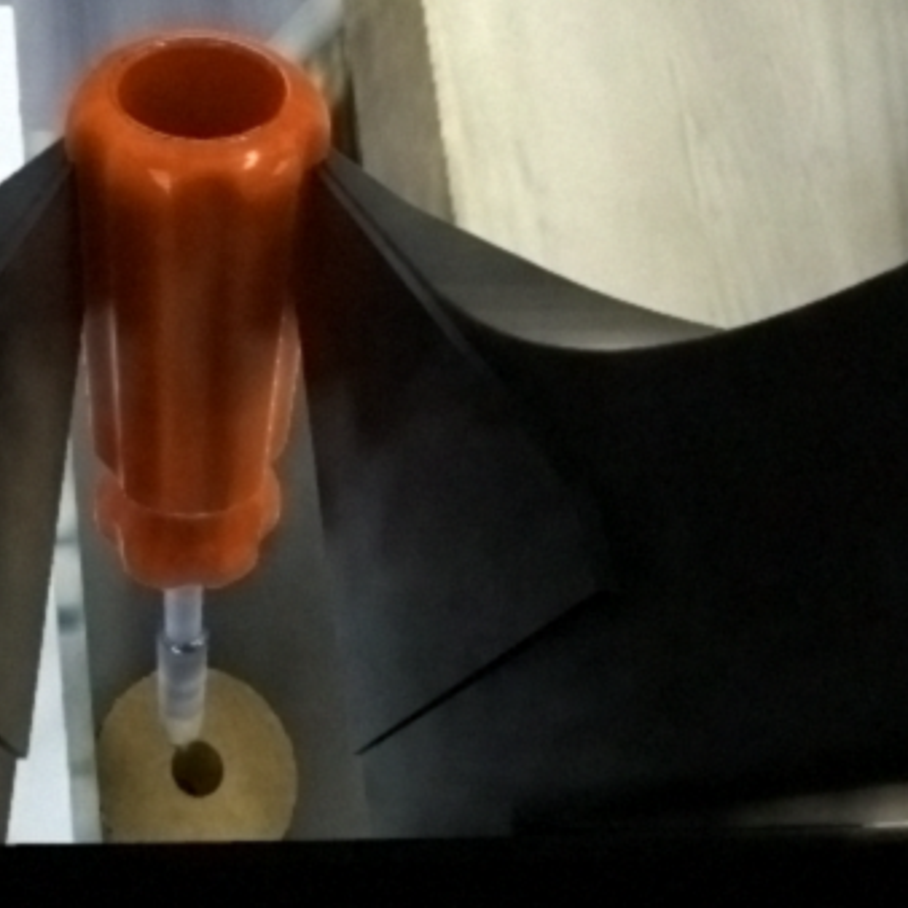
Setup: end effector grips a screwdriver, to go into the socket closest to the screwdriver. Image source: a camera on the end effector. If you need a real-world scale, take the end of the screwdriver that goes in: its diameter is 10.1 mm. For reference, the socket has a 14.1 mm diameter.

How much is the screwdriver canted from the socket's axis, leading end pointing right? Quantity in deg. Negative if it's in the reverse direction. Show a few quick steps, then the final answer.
Leading end at (179, 744)
50 mm back along its center line: (182, 653)
If it were straight, that would be at (233, 655)
The difference has a component of 50.1 px left
At about 4.79 px/mm, that's 50.1 / 4.79 = 10.5 mm
Its back end leans asin(10.5 / 50) = 12° that way, so its leading end points right
Answer: 12
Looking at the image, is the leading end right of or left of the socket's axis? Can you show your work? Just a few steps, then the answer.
Leading end at (179, 744), socket at (197, 768)
Gap along the axis ≈ 26.6 mm
Pushed straight in, it lands at (157, 782)
Its miss has a component of 39.8 px left
Scale that way ≈ 3.8 px/mm
Offset = 39.8 / 3.8 = 10.5 mm
Answer: left
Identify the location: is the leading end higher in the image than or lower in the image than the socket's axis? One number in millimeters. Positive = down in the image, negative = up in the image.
4.4
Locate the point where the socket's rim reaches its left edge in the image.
(170, 765)
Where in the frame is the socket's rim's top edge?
(197, 740)
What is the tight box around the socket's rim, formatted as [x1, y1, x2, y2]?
[171, 740, 223, 797]
